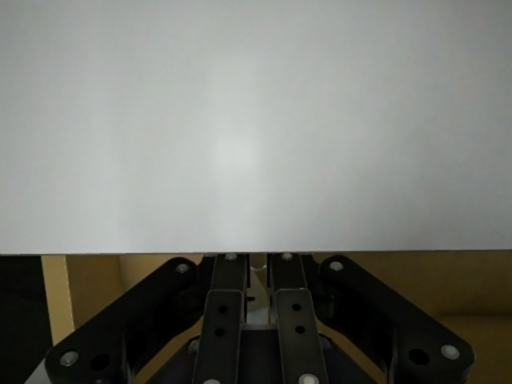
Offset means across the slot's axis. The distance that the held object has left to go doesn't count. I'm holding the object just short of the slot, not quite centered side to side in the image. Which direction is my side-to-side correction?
Leftward.
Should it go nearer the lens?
No
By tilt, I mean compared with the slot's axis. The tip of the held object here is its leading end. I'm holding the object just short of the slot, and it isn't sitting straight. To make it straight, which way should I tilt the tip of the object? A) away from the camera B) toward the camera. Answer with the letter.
B
